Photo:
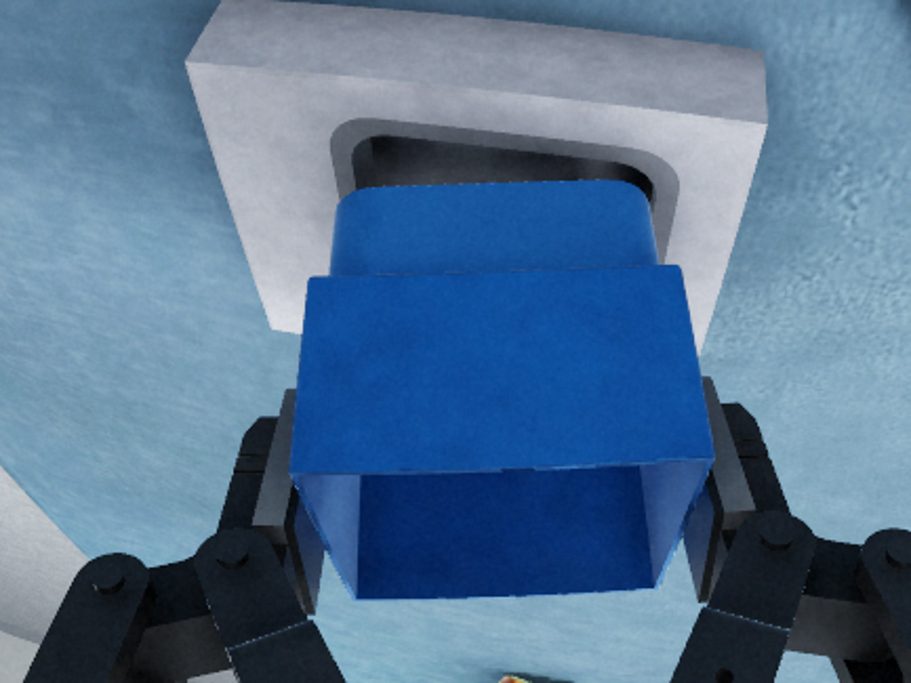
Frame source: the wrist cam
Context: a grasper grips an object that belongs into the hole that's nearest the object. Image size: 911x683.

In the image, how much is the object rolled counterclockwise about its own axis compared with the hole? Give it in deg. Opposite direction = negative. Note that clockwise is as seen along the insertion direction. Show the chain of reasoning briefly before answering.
Across its leading end, its midline runs from (349, 283) to (637, 274)
Matched to the hole, that would run from (349, 283) to (637, 274)
So it's rolled about 0°
Final answer: 0

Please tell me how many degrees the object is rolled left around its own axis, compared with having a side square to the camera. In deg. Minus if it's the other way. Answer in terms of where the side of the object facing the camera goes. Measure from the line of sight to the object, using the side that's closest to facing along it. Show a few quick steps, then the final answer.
Across its leading end, its midline runs from (349, 283) to (637, 274)
Square to the camera, that would run from (350, 284) to (637, 273)
So it's rolled about 0°
Final answer: 0

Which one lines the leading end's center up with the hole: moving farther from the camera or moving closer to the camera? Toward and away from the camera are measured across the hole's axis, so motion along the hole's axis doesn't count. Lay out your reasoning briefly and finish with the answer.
Leading end at (493, 279), hole at (501, 248)
Gap along the axis ≈ 10.5 mm
Pushed straight in, it lands at (502, 239)
Its miss has a component of 8.2 px closer to the camera
Scale that way ≈ 2.9 px/mm
Offset = 8.2 / 2.9 = 2.8 mm
Final answer: farther

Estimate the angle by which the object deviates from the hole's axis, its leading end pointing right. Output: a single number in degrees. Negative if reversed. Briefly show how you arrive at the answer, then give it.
Leading end at (493, 279)
50 mm back along its center line: (502, 506)
If it were straight, that would be at (445, 504)
The difference has a component of 55.9 px right
At about 5.71 px/mm, that's 55.9 / 5.71 = 9.8 mm
Its rear end leans asin(9.8 / 50) = 11° that way, so its leading end points left
Final answer: -11

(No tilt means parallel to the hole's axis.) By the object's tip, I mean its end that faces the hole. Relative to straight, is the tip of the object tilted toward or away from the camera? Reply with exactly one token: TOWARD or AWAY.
AWAY

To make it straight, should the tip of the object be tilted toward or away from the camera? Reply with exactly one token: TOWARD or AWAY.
TOWARD
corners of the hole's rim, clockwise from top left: (346, 130), (661, 167), (628, 343), (378, 309)
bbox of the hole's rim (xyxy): [346, 130, 661, 343]
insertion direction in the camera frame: [0.16, -0.76, 0.63]
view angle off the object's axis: 53°
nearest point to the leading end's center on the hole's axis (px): (492, 287)
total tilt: 11°
